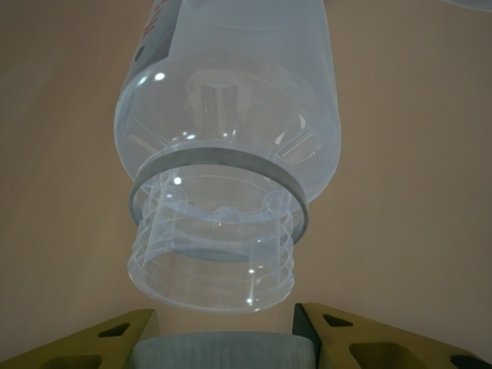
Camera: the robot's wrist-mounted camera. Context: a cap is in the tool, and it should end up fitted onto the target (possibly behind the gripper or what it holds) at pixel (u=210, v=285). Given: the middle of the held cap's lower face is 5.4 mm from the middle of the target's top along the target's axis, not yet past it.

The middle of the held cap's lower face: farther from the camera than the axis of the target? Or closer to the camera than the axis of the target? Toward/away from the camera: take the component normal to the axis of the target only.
farther

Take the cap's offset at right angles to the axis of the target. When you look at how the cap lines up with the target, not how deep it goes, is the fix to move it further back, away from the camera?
No

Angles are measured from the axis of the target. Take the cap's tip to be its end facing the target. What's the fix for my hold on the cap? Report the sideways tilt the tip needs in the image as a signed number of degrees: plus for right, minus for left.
6°

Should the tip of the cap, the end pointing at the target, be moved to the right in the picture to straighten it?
Yes

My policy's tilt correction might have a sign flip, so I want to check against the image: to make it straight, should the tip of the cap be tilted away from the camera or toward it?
The tip should be tilted away from the camera.

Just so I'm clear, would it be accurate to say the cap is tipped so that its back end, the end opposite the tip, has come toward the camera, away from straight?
No

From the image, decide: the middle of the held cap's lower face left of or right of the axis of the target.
right

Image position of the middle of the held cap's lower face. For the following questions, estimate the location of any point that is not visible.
(224, 347)

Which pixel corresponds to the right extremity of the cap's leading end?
(310, 345)

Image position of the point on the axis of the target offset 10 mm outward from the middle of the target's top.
(202, 346)

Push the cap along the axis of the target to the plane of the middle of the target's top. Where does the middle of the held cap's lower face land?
(227, 319)
